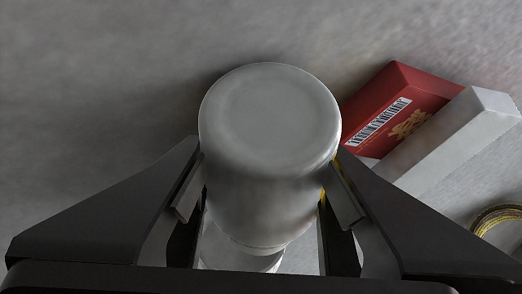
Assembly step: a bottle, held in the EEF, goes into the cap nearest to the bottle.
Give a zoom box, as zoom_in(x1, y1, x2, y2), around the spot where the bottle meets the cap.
zoom_in(110, 24, 380, 294)
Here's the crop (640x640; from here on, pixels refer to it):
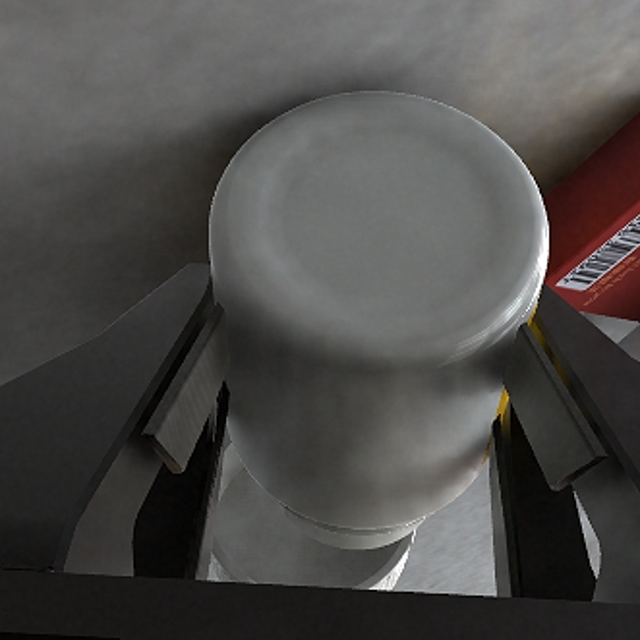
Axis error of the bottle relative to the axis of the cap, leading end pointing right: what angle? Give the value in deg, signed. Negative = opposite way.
0
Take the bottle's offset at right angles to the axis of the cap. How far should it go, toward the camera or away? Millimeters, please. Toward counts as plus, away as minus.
+2 mm
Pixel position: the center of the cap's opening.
(309, 498)
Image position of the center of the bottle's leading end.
(356, 468)
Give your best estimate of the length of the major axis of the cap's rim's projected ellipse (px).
203 px
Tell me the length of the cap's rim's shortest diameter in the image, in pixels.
187 px
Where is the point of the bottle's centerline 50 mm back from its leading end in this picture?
(374, 278)
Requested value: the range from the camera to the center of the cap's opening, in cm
19.8 cm
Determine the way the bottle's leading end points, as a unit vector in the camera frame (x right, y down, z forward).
[-0.04, 0.54, 0.84]
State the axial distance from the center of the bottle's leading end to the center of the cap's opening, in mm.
6 mm
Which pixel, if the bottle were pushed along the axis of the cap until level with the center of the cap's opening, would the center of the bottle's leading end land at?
(354, 486)
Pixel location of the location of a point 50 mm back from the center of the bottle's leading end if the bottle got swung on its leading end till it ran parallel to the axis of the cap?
(376, 284)
